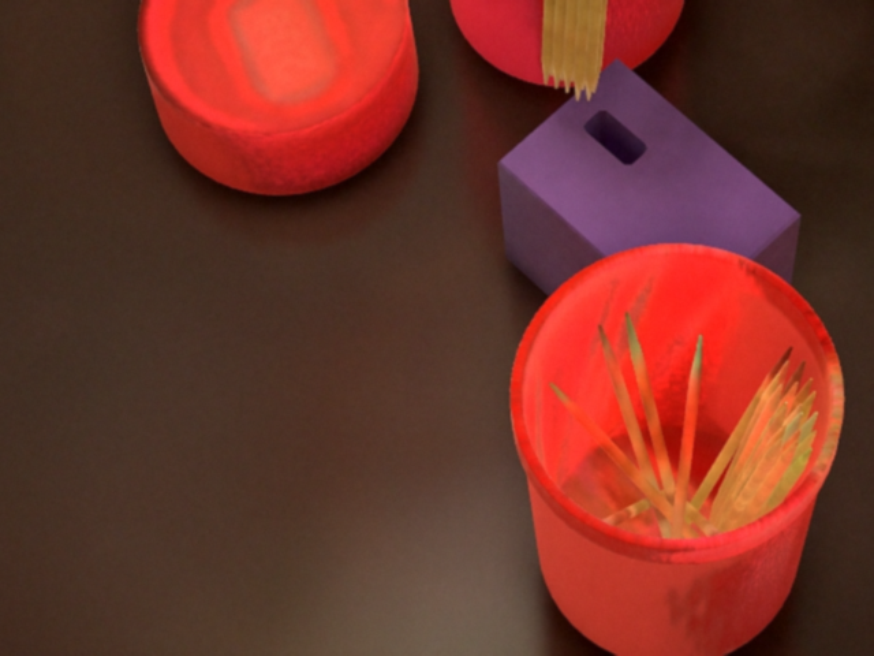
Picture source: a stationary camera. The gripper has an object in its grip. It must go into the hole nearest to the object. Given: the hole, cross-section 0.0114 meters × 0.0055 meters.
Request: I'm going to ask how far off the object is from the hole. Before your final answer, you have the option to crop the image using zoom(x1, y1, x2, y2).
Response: zoom(480, 0, 710, 230)
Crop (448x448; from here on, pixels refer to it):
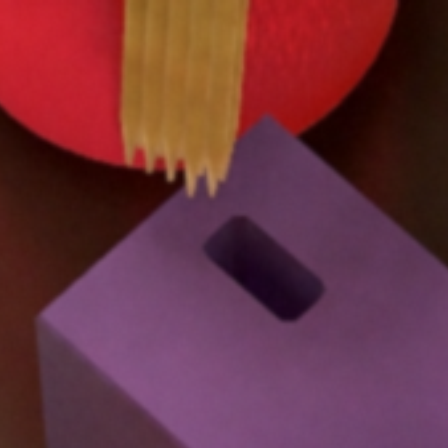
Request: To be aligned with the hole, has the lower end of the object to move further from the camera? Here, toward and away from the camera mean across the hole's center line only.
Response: No
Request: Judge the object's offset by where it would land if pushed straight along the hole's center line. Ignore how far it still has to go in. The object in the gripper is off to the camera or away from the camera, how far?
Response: Away from the camera, 4.0 mm.
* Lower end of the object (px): (175, 176)
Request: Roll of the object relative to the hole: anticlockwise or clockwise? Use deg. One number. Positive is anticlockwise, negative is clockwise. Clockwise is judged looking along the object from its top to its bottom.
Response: 17
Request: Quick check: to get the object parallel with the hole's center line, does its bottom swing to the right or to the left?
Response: Right
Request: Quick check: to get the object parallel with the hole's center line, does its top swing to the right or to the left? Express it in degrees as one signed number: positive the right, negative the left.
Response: -3
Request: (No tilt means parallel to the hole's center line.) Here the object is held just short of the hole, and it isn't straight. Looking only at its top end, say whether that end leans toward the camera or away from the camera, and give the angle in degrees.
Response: Away from the camera, 3°
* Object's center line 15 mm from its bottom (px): (181, 80)
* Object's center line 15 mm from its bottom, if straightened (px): (172, 87)
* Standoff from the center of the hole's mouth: 9.7 mm
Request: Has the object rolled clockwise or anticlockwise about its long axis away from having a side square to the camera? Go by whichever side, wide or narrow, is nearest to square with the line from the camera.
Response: Clockwise
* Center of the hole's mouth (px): (264, 268)
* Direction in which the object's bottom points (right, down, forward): [0.01, 0.46, 0.89]
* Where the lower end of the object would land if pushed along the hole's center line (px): (176, 230)
